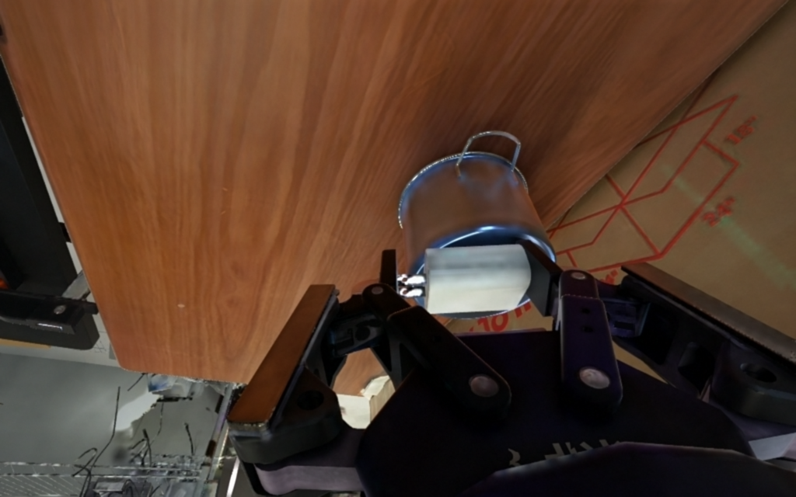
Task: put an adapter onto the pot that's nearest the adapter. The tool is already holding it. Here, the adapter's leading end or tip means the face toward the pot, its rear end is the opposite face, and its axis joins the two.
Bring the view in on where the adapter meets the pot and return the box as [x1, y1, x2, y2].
[250, 40, 630, 420]
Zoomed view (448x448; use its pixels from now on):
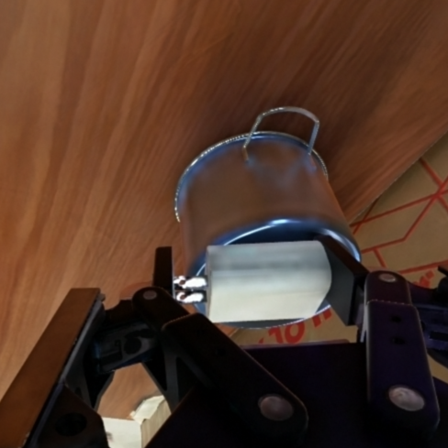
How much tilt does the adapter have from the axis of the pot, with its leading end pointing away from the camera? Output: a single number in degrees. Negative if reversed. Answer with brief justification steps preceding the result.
Leading end at (256, 261)
20 mm back along its center line: (264, 299)
If it were straight, that would be at (265, 297)
The difference has a component of 2.8 px away from the camera
At about 1.33 px/mm, that's 2.8 / 1.33 = 2.1 mm
Its rear end leans asin(2.1 / 20) = 6° that way, so its leading end points toward the camera
So: -6
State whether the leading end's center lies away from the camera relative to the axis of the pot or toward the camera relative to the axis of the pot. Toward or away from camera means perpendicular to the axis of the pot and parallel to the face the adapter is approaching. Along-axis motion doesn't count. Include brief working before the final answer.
Leading end at (256, 261), pot at (274, 286)
Gap along the axis ≈ 3.1 mm
Pushed straight on, it lands at (255, 256)
Its miss has a component of 33.8 px toward the camera
Scale that way ≈ 1.25 px/mm
Offset = 33.8 / 1.25 = 27.0 mm
So: toward
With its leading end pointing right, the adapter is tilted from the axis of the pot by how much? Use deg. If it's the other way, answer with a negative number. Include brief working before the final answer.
Leading end at (256, 261)
20 mm back along its center line: (264, 299)
If it were straight, that would be at (265, 297)
The difference has a component of 1.6 px left
At about 2.4 px/mm, that's 1.6 / 2.4 = 0.7 mm
Its rear end leans asin(0.7 / 20) = 2° that way, so its leading end points right
So: 2
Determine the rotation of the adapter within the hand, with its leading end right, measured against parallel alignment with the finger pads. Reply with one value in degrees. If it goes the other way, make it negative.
0
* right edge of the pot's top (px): (363, 266)
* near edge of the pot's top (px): (260, 230)
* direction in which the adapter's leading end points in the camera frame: [-0.04, -0.80, 0.60]
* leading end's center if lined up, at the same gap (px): (275, 291)
